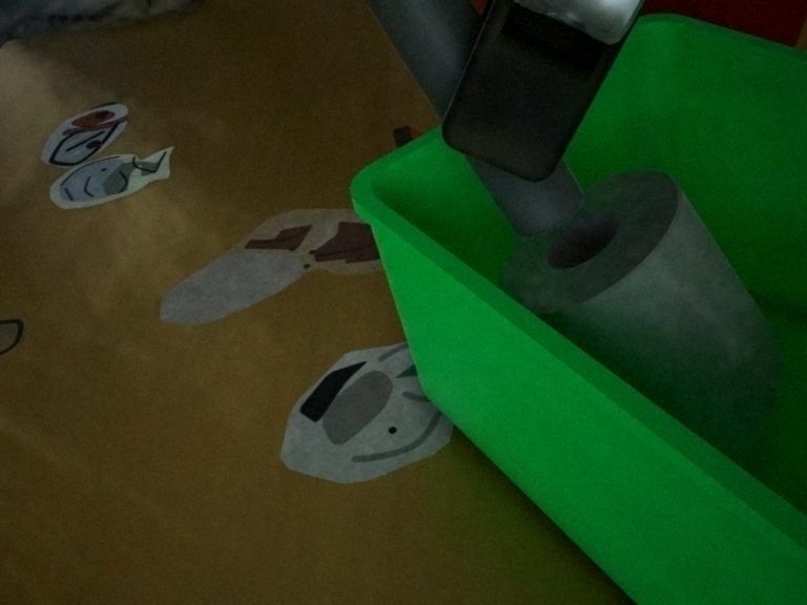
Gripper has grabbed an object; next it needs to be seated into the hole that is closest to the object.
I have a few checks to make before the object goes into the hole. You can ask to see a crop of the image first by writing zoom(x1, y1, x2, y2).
zoom(280, 0, 720, 440)
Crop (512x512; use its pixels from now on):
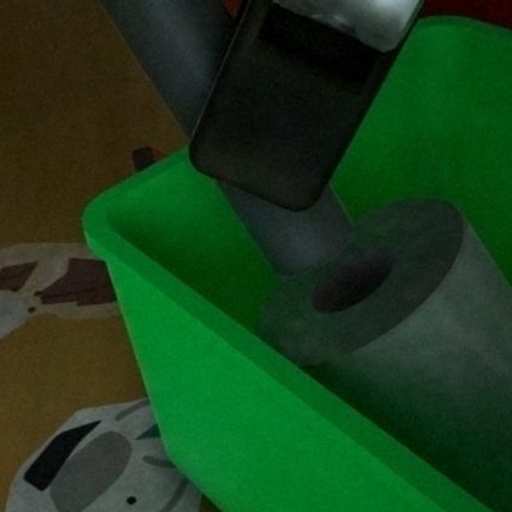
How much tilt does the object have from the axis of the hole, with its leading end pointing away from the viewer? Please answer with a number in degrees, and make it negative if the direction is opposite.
-5
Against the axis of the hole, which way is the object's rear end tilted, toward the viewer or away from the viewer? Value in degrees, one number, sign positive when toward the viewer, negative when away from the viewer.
-5
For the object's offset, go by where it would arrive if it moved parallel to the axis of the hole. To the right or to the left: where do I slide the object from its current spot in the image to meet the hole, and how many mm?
To the right, 2 mm
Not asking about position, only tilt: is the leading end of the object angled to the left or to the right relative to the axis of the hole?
Left
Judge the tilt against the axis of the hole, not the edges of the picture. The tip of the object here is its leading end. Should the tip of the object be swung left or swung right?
It should be swung right.
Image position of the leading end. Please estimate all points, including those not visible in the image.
(315, 253)
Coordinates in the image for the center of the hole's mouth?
(351, 278)
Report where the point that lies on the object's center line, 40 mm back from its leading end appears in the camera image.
(191, 51)
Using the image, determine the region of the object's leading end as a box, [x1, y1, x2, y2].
[276, 225, 357, 281]
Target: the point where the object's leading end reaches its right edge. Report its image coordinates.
(356, 228)
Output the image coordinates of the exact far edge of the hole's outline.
(338, 261)
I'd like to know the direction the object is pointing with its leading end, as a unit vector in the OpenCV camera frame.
[0.56, 0.75, 0.34]
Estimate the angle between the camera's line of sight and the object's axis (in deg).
69°
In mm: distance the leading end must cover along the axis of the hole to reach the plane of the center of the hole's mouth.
8 mm
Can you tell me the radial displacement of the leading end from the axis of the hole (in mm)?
2 mm
